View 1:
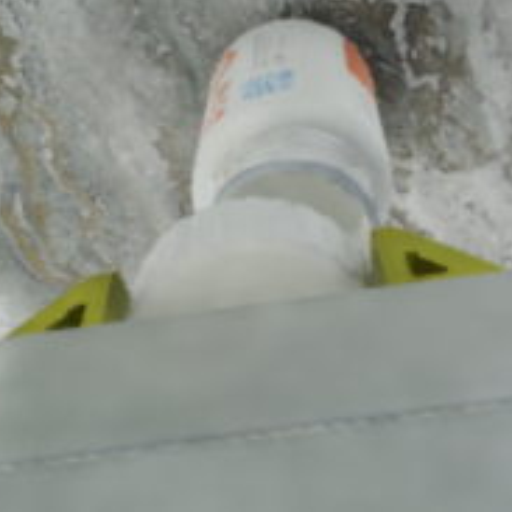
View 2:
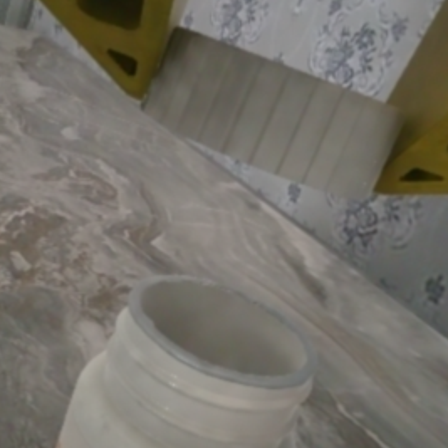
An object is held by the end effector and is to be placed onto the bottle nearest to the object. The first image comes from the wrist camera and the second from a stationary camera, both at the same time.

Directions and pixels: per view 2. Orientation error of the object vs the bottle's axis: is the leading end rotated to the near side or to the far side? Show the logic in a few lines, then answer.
If it were straight, the object would be seen about 77° from end-on
It's seen about 84° from end-on
Its back end leans 84 - 77 = 7° to the far side, so its leading end points to the near side
Answer: Near side

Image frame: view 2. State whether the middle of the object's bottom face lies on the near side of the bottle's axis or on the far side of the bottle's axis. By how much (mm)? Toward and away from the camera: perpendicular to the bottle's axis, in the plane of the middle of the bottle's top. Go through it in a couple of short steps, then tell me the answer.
View 2: leading end at (251, 150), bottle at (222, 323)
View 1: leading end at (255, 313), bottle at (292, 241)
Let g be the gap along the axis, d the offset away from view 2's camera, and s the offset to the right in view 2
s ≈ -6.2 mm
In view 2 it looks 29.6 mm out along the axis: 0.9 g + 0.43 d + 0.01 s = 29.6
In view 1 it looks 11.9 mm out along the axis: 0.5 g - 0.87 d - 0.01 s = 11.9
Solving: g = 31.0 mm, d = 4.2 mm
Answer: 4.2 mm to the far side

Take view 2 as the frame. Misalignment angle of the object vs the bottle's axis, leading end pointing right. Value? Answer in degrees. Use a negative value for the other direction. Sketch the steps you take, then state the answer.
Leading end at (251, 150)
10 mm back along its center line: (275, 95)
If it were straight, that would be at (272, 95)
The difference has a component of 2.6 px right
At about 6.01 px/mm, that's 2.6 / 6.01 = 0.4 mm
Its back end leans asin(0.4 / 10) = 2° that way, so its leading end points left
Answer: -2

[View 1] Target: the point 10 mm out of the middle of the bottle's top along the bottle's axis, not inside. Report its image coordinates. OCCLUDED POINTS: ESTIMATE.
(292, 268)

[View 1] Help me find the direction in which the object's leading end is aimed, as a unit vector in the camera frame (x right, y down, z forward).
[-0.02, -0.43, 0.90]

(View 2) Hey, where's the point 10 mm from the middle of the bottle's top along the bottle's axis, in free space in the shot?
(241, 275)

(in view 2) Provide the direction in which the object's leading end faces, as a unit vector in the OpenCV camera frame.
[-0.34, 0.90, 0.26]

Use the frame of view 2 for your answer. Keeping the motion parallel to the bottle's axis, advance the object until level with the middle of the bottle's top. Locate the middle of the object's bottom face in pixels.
(194, 302)

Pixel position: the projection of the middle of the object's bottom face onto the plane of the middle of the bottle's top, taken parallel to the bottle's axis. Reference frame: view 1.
(260, 224)

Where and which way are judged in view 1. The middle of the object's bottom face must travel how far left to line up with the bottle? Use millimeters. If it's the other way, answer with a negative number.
-6.4
